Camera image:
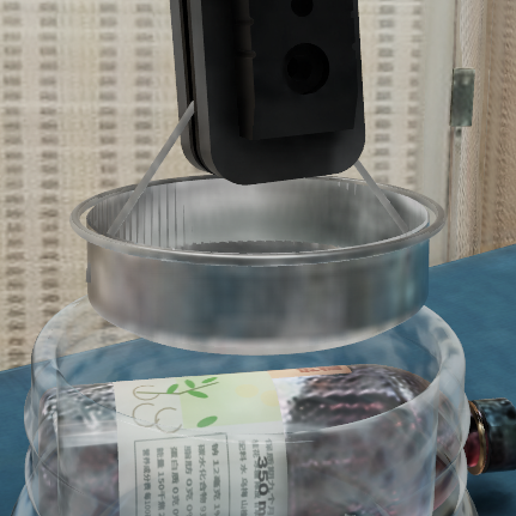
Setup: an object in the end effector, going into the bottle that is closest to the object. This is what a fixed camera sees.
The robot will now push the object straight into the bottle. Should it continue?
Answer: No. Tilt the object's tail end 4 degrees towards the camera, pivoting on its leading end. Then push it straight in.
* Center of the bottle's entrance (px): (249, 334)
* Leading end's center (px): (258, 304)
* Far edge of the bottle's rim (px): (251, 268)
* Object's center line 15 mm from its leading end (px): (258, 197)
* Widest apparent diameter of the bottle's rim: 387 px
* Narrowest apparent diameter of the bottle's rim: 161 px
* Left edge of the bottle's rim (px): (56, 331)
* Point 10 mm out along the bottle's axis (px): (251, 265)
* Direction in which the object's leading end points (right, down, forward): [0.00, 1.00, 0.08]
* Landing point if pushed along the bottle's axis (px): (258, 335)
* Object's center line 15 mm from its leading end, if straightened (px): (260, 199)
